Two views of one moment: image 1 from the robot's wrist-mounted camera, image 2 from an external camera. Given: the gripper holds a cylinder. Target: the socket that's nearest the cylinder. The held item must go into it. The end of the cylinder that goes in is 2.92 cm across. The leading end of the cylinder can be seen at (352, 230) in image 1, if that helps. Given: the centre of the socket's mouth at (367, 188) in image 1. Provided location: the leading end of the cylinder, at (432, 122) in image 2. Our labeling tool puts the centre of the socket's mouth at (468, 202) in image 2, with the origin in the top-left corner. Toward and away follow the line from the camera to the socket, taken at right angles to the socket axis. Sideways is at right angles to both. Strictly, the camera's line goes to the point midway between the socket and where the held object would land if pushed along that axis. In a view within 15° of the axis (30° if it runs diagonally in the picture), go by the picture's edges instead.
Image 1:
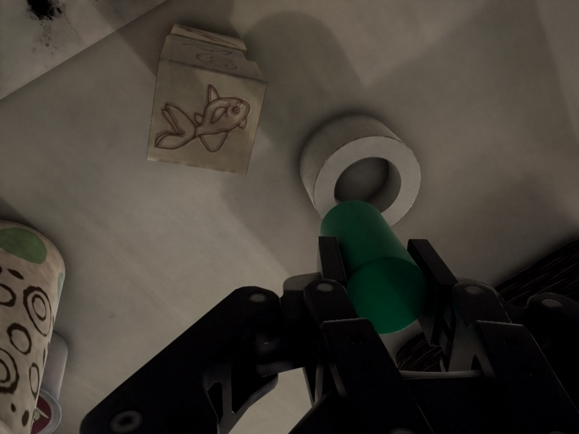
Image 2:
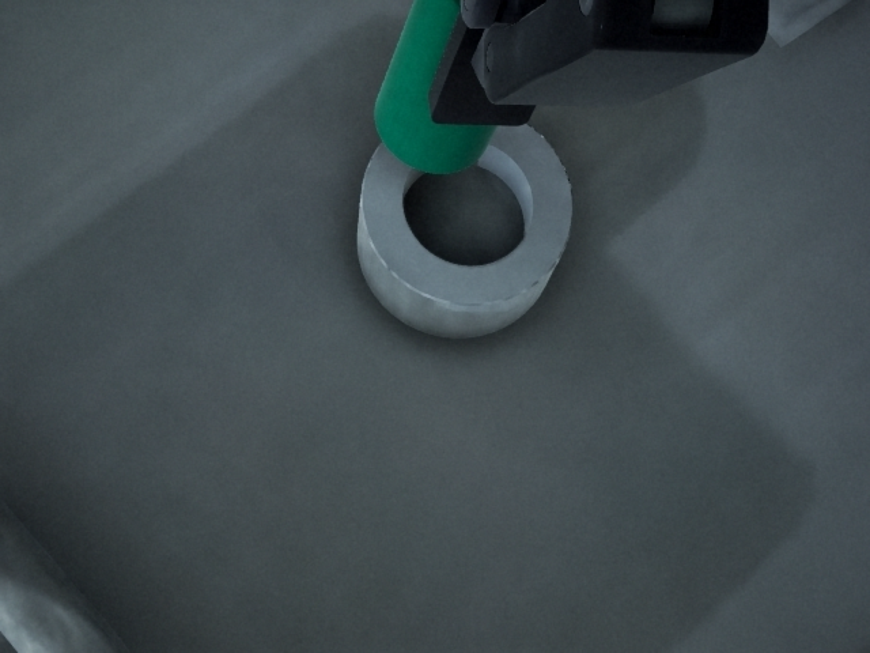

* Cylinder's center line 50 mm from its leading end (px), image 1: (375, 284)
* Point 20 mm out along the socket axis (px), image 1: (382, 208)
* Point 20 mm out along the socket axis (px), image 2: (476, 173)
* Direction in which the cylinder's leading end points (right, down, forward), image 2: [-0.22, 0.41, 0.88]
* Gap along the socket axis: 2.13 cm
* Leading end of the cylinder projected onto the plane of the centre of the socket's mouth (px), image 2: (425, 155)
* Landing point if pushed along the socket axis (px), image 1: (339, 207)

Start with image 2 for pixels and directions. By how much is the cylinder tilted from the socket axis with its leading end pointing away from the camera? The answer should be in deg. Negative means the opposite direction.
-11

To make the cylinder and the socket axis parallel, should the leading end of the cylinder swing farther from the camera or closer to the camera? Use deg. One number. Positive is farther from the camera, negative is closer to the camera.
11

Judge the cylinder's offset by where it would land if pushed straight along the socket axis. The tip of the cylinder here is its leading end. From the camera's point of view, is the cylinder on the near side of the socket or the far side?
The far side.

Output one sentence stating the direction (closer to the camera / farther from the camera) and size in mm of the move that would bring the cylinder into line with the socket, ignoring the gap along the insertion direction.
Move it 9.6 mm closer to the camera.

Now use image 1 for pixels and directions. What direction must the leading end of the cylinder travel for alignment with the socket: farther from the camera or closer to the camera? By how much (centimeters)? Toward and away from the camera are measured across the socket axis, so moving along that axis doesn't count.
Closer, 0.03 cm
